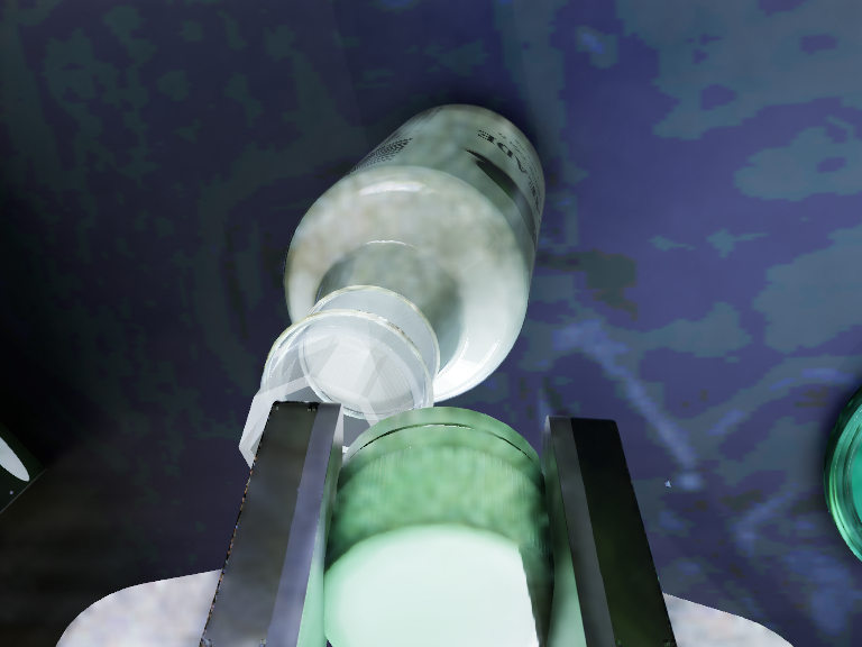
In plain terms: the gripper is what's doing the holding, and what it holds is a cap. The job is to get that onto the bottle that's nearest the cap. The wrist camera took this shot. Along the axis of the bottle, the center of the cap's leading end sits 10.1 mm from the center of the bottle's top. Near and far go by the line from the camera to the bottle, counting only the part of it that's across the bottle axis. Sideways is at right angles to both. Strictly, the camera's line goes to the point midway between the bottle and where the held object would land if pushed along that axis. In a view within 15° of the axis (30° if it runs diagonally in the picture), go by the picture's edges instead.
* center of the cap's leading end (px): (441, 493)
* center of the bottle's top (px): (315, 449)
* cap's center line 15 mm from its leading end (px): (438, 588)
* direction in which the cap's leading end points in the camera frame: [0.03, -0.49, 0.87]
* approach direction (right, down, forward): [0.15, -0.34, 0.93]
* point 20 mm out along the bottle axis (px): (268, 534)
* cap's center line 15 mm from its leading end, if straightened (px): (421, 568)
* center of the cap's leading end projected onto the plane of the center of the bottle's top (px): (452, 452)
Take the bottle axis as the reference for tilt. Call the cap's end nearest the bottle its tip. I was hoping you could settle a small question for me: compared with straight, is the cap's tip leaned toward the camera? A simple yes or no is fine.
Yes
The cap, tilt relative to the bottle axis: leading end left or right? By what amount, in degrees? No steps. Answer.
left, 9°
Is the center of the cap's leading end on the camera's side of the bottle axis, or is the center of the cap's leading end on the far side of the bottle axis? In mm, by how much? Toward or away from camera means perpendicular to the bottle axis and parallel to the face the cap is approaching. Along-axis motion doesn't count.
camera's side, 7.2 mm
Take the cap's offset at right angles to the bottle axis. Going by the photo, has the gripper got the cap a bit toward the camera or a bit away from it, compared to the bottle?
A bit toward the camera, 7.2 mm.
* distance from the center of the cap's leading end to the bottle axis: 17.9 mm
